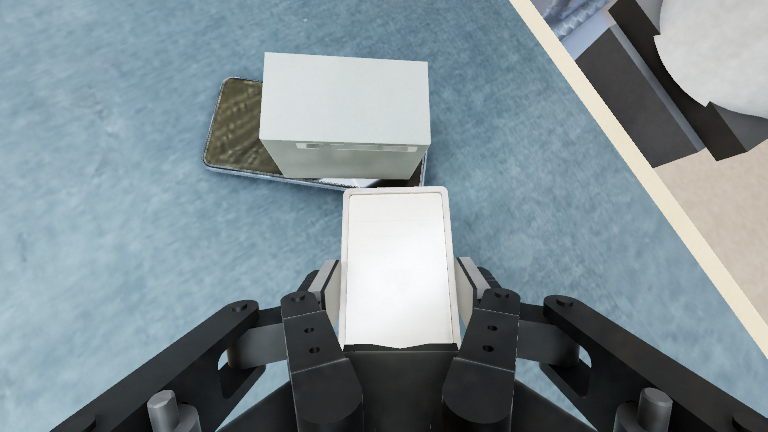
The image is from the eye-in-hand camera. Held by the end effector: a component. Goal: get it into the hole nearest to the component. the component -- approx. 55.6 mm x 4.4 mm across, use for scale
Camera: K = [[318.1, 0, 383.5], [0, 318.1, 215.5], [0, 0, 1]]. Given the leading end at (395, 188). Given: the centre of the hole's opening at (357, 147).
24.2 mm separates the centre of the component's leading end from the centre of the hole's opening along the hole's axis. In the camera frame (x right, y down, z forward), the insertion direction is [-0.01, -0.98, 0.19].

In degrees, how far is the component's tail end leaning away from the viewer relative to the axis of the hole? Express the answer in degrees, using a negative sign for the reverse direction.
-9

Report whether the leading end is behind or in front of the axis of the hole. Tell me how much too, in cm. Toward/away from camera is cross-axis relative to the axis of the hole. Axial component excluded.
in front, 0.1 cm

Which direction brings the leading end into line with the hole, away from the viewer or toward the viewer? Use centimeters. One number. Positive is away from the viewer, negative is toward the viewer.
0.1

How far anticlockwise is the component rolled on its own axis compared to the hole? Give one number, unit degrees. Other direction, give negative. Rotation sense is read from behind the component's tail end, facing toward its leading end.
8

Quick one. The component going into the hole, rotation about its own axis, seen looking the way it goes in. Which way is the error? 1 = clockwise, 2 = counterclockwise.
2

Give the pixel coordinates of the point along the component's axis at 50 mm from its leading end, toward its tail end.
(397, 281)

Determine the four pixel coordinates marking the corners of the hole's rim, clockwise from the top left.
(304, 143), (409, 146), (407, 151), (306, 148)

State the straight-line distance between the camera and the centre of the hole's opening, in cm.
18.2 cm

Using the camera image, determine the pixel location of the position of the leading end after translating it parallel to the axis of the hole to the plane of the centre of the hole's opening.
(394, 146)

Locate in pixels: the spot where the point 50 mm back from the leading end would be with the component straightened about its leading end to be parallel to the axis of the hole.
(396, 283)

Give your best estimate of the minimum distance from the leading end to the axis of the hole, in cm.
2.0 cm
